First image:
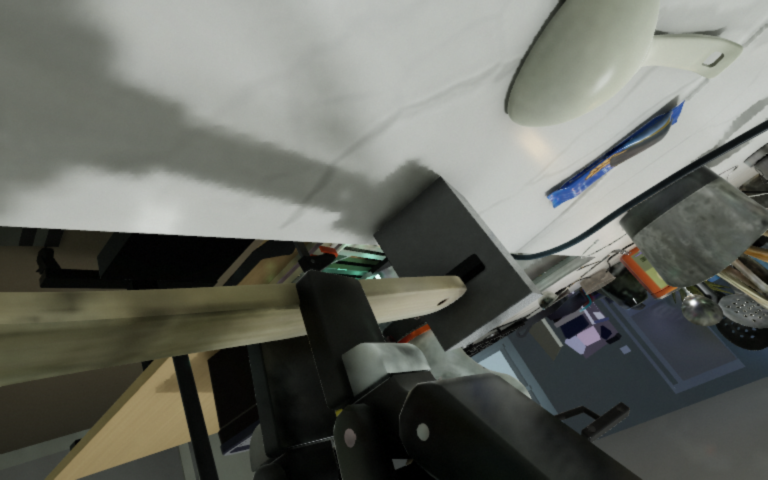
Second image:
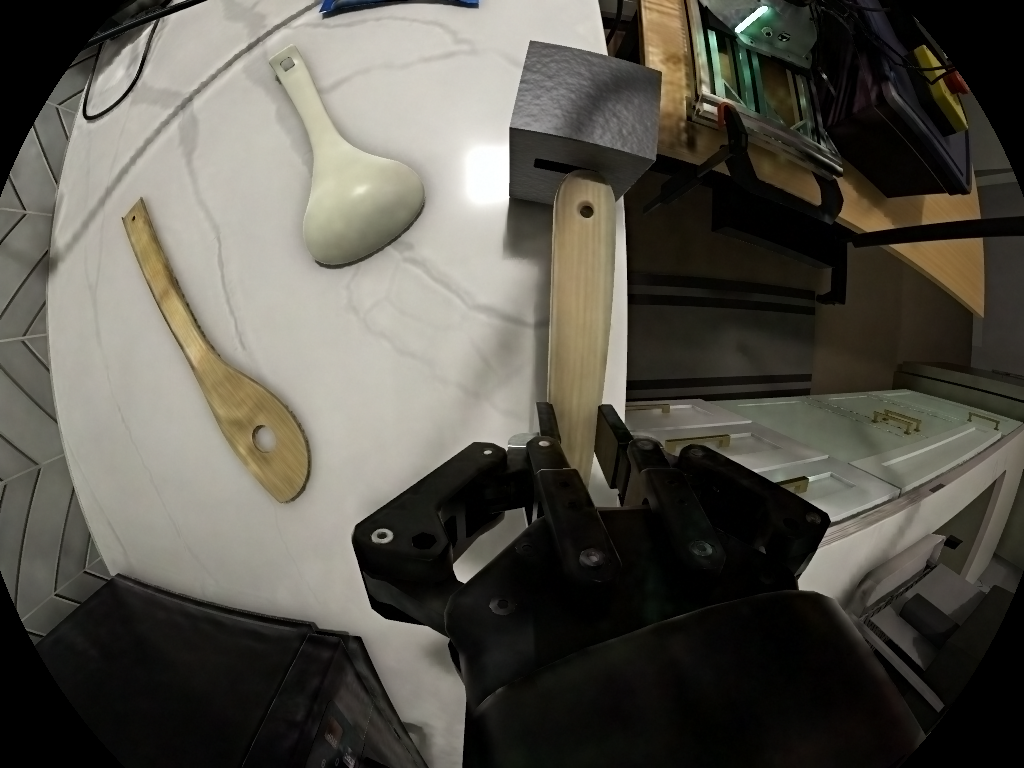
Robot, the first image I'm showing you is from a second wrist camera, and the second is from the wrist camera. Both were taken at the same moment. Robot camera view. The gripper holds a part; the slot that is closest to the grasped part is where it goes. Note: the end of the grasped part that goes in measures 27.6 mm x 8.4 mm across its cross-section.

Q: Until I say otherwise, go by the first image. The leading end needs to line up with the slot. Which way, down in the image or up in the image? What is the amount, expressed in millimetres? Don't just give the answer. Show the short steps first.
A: Leading end at (453, 294), slot at (459, 275)
Gap along the axis ≈ 2.5 mm
Pushed straight in, it lands at (454, 294)
Its miss has a component of 18.9 px down in the image
Scale that way ≈ 1.7 px/mm
Offset = 18.9 / 1.7 = 11.1 mm
Answer: up, 11.1 mm

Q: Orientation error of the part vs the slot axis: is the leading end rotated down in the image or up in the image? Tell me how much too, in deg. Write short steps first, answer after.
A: Leading end at (453, 294)
50 mm back along its center line: (410, 297)
If it were straight, that would be at (418, 290)
The difference has a component of 8.4 px down in the image
At about 2.16 px/mm, that's 8.4 / 2.16 = 3.9 mm
Its back end leans asin(3.9 / 50) = 4° that way, so its leading end points up in the image
Answer: up, 4°

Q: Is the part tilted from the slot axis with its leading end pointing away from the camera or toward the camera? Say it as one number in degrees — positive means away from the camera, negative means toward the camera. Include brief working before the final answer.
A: If it were straight, the part would be seen about 19° from end-on
It's seen about 24° from end-on
Its back end leans 24 - 19 = 5° away from the camera, so its leading end points toward the camera
Answer: -5

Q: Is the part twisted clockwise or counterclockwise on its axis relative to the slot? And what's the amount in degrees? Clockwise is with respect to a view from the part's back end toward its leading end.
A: clockwise, 1°
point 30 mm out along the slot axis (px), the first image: (441, 271)
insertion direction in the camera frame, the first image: [0.49, 0.16, 0.86]
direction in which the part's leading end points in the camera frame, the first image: [0.56, 0.09, 0.82]
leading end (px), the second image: (586, 171)
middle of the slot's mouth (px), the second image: (566, 168)
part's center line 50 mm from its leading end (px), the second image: (581, 277)
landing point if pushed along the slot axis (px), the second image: (586, 167)

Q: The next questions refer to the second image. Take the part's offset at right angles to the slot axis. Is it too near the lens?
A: Yes
